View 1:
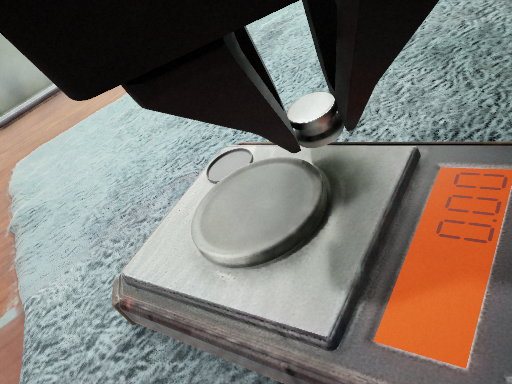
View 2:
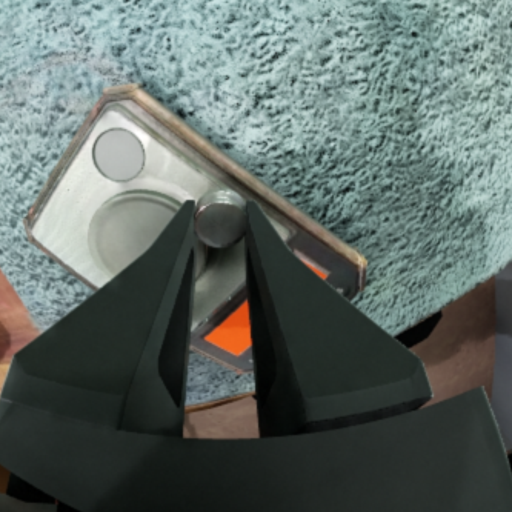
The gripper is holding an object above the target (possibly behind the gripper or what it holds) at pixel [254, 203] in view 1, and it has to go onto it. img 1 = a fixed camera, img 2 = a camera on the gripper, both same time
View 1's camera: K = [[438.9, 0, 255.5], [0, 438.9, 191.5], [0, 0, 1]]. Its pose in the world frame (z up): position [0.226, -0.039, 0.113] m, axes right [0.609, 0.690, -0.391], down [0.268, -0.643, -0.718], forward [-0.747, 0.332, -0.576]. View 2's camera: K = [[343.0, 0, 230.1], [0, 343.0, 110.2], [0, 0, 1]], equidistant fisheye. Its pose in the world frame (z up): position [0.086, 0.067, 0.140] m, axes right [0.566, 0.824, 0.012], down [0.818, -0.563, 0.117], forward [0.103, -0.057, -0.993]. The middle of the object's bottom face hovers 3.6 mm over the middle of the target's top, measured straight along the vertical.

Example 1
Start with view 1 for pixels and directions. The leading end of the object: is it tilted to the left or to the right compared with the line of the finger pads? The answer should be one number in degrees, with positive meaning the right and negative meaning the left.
0
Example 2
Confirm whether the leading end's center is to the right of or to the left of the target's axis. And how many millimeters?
Right, 29 mm
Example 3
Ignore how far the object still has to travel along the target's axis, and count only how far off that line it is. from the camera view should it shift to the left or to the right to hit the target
to the left
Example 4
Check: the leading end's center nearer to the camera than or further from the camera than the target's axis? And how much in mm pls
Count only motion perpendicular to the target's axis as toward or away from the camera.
Further, 16 mm
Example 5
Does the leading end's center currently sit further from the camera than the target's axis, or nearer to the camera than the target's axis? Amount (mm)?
Further, 16 mm
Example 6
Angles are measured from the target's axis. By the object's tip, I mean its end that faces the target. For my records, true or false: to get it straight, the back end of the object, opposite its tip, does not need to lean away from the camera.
False
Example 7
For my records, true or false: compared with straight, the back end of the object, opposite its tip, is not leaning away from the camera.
True
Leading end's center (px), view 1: (320, 132)
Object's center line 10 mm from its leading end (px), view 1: (310, 108)
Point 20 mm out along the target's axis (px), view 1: (227, 155)
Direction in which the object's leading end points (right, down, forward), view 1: [0.39, 0.69, 0.62]
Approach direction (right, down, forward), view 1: [0.39, 0.72, 0.58]
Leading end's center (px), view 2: (220, 210)
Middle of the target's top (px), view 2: (145, 249)
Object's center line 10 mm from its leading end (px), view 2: (220, 224)
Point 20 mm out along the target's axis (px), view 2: (132, 279)
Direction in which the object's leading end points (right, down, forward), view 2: [-0.01, -0.17, 0.99]
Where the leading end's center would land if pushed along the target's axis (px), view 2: (221, 206)
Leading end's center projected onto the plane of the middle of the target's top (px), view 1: (323, 140)
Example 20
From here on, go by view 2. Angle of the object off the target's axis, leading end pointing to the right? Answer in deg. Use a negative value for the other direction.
-1
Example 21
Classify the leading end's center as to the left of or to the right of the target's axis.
Right
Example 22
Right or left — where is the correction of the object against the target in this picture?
Left
